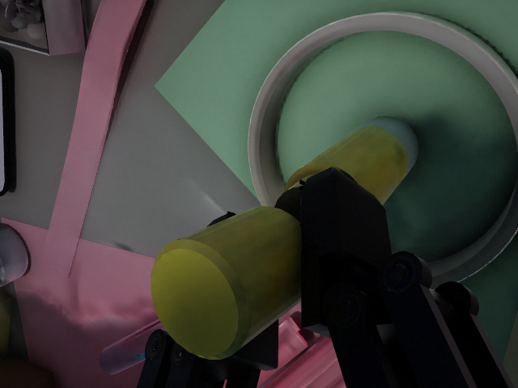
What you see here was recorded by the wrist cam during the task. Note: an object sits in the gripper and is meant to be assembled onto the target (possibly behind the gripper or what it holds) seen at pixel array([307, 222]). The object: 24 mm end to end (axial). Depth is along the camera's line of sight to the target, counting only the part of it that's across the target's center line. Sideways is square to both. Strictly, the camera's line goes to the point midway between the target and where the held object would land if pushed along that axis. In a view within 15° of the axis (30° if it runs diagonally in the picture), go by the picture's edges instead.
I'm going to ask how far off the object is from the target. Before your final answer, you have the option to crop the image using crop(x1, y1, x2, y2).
crop(150, 118, 420, 388)
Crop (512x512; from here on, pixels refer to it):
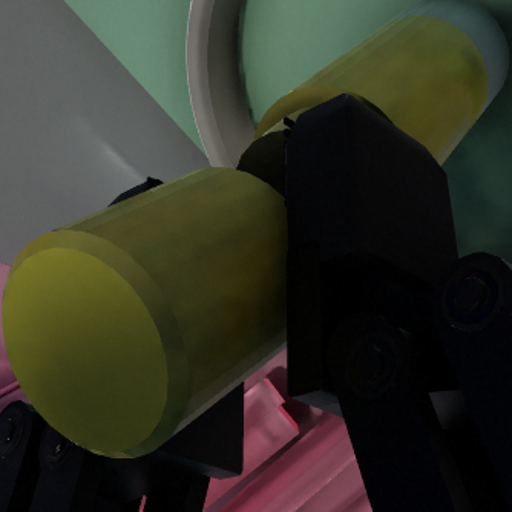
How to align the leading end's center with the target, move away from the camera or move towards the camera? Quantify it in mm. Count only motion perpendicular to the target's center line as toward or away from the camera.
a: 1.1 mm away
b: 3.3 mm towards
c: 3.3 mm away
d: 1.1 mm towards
b
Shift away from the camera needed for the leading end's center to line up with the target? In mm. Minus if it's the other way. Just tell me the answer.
-3.3
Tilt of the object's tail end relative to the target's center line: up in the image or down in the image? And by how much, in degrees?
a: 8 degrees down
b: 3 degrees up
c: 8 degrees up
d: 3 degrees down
c
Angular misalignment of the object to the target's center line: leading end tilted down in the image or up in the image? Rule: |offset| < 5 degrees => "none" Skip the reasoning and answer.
Down
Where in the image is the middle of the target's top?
[297, 197]
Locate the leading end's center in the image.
[230, 263]
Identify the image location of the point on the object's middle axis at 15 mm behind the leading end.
[143, 313]
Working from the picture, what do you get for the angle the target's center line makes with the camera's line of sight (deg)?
32
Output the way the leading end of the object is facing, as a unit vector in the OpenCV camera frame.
[0.55, -0.22, 0.81]
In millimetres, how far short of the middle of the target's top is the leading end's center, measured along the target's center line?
13.3 mm
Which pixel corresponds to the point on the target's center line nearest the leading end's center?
[248, 244]
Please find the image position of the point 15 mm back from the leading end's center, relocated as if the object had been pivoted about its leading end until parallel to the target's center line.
[158, 331]
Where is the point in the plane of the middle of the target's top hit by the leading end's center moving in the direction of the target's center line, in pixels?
[280, 215]
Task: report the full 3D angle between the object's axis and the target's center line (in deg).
8
